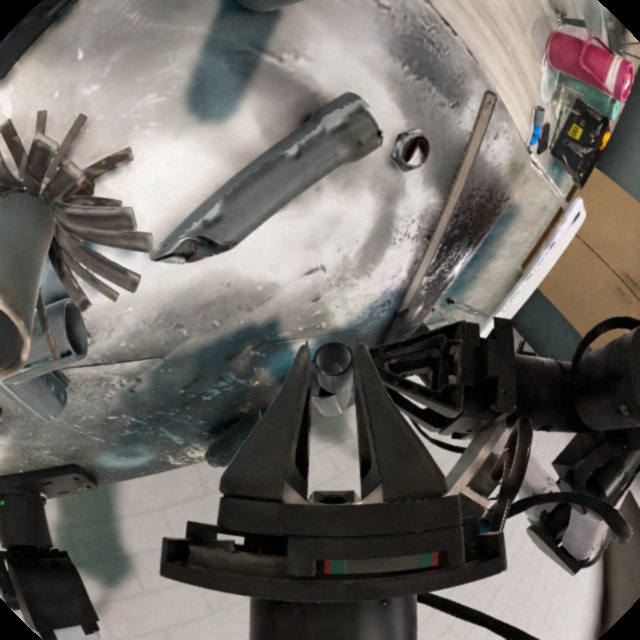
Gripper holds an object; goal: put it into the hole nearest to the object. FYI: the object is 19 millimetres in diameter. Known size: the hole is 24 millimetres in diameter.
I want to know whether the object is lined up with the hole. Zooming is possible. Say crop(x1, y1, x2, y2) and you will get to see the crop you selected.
crop(270, 320, 400, 450)
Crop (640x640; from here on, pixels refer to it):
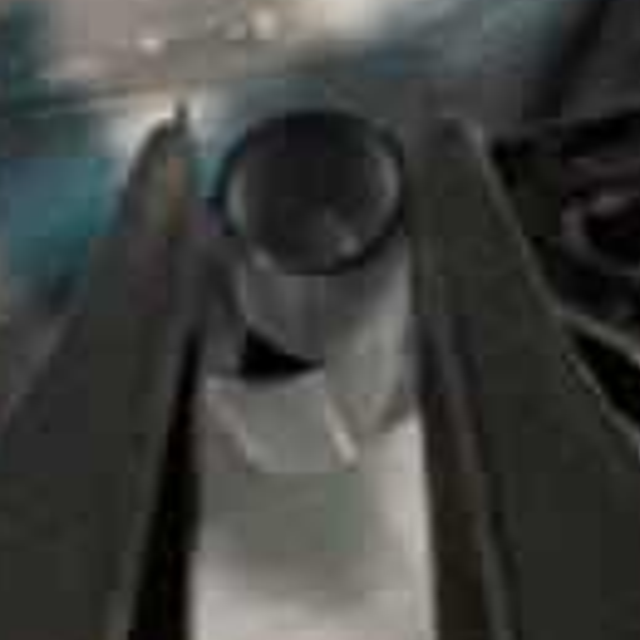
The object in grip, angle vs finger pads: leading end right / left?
Right
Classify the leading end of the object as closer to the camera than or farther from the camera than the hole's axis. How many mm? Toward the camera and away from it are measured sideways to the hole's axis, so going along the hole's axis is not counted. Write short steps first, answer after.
Leading end at [323, 281], hole at [264, 281]
Gap along the axis ≈ 12.7 mm
Pushed straight in, it lands at [334, 316]
Its miss has a component of 57.9 px closer to the camera
Scale that way ≈ 7.74 px/mm
Offset = 57.9 / 7.74 = 7.5 mm
Answer: Closer, 7.5 mm
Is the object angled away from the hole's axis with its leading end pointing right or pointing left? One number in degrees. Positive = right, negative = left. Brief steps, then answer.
Leading end at [323, 281]
20 mm back along its center line: [314, 204]
If it were straight, that would be at [301, 213]
The difference has a component of 15.2 px right
At about 10.11 px/mm, that's 15.2 / 10.11 = 1.5 mm
Its rear end leans asin(1.5 / 20) = 4° that way, so its leading end points left
Answer: -4
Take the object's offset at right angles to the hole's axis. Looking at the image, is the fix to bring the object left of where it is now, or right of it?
The fix is to bring it left.
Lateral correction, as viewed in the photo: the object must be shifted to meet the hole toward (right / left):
Left
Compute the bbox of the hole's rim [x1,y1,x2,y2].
[166, 190, 363, 376]
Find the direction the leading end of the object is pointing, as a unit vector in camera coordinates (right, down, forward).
[0.09, 0.55, 0.83]
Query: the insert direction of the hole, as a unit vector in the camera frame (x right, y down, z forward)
[0.16, 0.51, 0.85]
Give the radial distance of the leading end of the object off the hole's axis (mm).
9.8 mm
